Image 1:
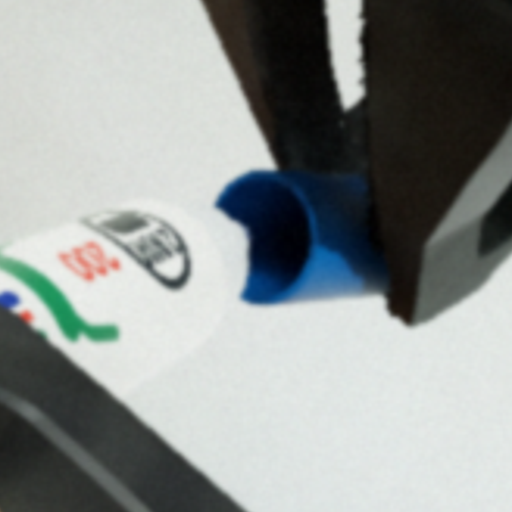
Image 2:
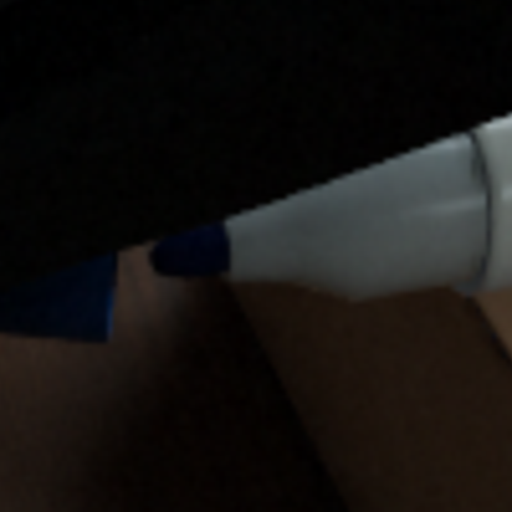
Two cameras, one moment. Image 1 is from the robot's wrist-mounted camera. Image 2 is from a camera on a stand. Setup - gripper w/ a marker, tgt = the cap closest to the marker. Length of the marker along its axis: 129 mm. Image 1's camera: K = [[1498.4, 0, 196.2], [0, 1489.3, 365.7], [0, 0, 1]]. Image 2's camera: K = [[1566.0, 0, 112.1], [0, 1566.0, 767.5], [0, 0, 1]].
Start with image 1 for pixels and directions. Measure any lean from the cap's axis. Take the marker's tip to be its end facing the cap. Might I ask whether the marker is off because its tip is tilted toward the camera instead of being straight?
No
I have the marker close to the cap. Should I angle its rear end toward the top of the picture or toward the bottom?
Top
